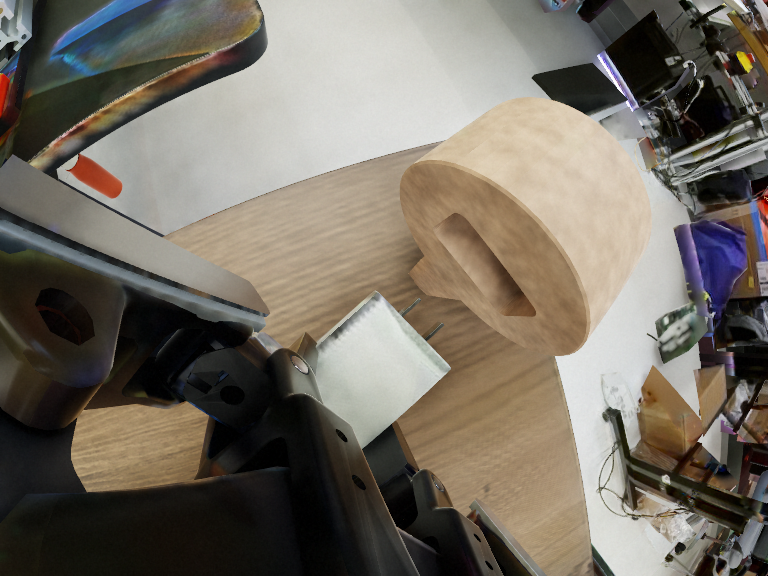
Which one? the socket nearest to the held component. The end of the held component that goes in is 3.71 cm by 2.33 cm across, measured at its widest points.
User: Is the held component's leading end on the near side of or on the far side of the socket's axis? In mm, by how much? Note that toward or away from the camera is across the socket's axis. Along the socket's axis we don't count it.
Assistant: Far side, 25 mm

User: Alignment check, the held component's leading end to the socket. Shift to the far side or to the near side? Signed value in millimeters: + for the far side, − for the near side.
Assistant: -25

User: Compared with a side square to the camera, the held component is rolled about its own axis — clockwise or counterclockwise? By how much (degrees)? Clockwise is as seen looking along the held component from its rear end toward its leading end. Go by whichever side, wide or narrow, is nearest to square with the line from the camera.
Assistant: Clockwise, 12.0 deg

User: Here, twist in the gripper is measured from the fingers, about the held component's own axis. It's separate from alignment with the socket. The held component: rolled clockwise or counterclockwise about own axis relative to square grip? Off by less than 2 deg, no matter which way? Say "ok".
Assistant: Counterclockwise

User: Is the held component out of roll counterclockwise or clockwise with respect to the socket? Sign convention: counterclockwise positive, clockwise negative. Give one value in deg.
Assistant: +0.7

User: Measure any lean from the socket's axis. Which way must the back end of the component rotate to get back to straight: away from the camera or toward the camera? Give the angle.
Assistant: Toward the camera, 5.7°

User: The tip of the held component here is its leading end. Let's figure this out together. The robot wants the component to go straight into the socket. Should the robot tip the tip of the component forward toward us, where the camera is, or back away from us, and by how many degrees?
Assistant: Back away from us, 5.7 degrees.
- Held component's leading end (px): [430, 310]
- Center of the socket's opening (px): [482, 269]
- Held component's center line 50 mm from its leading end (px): [328, 403]
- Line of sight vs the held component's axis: 82.6 deg
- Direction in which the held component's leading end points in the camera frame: [0.74, -0.67, 0.07]
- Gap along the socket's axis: 14 mm
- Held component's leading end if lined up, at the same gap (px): [449, 301]
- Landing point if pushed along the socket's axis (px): [458, 284]
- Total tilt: 5.7 deg
